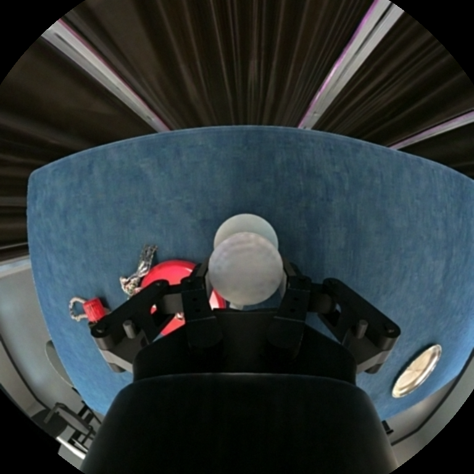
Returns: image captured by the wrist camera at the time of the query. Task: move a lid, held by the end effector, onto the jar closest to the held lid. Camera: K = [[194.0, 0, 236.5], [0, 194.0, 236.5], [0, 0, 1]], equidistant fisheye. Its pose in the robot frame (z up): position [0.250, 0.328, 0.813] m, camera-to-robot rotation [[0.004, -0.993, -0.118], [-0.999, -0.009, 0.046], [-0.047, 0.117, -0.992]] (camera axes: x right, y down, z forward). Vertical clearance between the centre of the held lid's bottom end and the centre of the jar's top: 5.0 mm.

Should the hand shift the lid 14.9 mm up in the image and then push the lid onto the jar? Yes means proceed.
Yes. It's already straight, so go ahead.

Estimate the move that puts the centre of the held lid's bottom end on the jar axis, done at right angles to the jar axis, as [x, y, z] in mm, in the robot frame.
[14.9, 0.0, 0.0]

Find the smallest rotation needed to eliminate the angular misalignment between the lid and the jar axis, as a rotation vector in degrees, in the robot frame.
[0, 0, 0]

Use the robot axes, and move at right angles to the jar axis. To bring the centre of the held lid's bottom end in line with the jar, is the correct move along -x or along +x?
+x
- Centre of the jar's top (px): (245, 246)
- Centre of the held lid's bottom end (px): (245, 267)
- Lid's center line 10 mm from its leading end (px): (245, 271)
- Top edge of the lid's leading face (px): (245, 232)
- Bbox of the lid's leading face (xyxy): [210, 232, 280, 299]
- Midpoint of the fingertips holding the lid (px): (245, 270)
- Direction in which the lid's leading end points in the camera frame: [0.05, -0.12, 0.99]
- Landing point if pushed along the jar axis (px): (245, 265)
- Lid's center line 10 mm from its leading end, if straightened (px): (245, 271)
